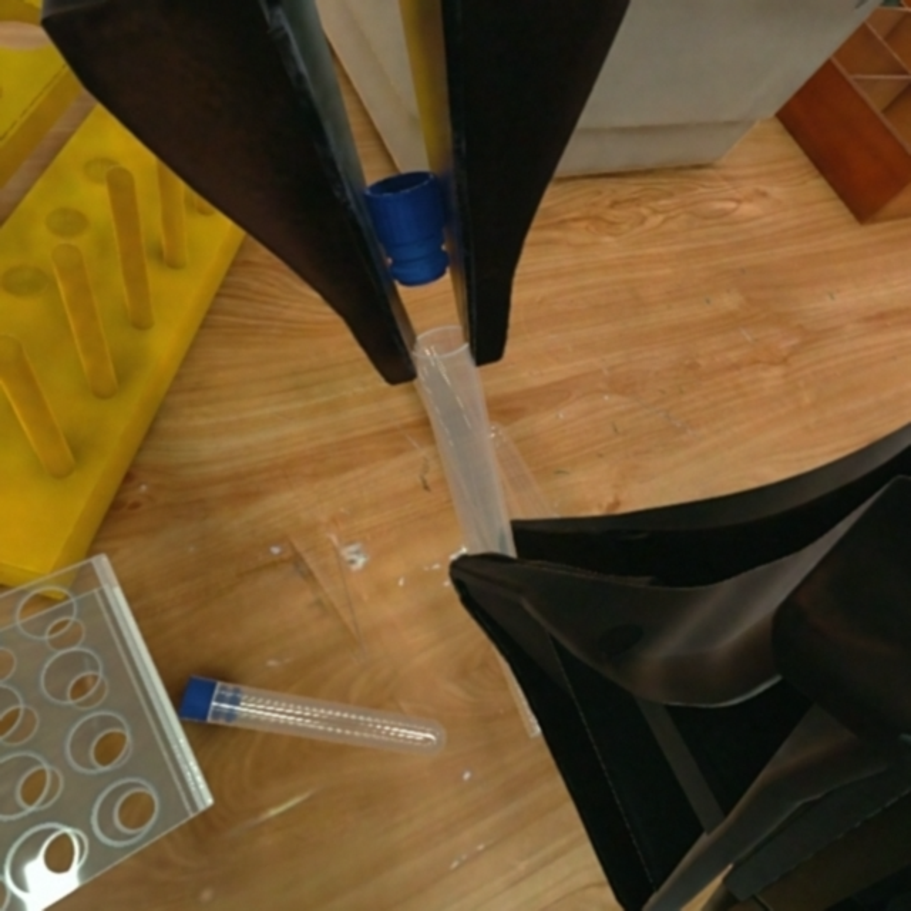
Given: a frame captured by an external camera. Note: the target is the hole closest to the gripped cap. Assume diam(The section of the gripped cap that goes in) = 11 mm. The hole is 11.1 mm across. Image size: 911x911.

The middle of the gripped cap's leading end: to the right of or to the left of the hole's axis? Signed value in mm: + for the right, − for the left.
-0.6
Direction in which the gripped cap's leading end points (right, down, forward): [0.20, 0.78, 0.59]

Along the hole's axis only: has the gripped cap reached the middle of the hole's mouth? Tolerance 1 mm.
No
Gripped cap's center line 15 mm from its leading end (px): (402, 193)
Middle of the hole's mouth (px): (440, 341)
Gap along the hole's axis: 12.4 mm
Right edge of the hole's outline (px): (469, 334)

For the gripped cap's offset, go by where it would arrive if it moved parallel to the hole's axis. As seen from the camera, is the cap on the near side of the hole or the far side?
far

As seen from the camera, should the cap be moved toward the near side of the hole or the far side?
near
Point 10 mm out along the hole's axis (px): (429, 293)
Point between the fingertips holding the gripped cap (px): (430, 317)
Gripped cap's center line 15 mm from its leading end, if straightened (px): (402, 193)
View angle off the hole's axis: 63.7°
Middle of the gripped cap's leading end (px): (422, 276)
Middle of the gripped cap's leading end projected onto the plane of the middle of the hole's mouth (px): (436, 336)

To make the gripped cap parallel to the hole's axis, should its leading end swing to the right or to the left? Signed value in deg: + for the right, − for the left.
-0.1
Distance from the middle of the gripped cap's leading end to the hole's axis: 2.7 mm
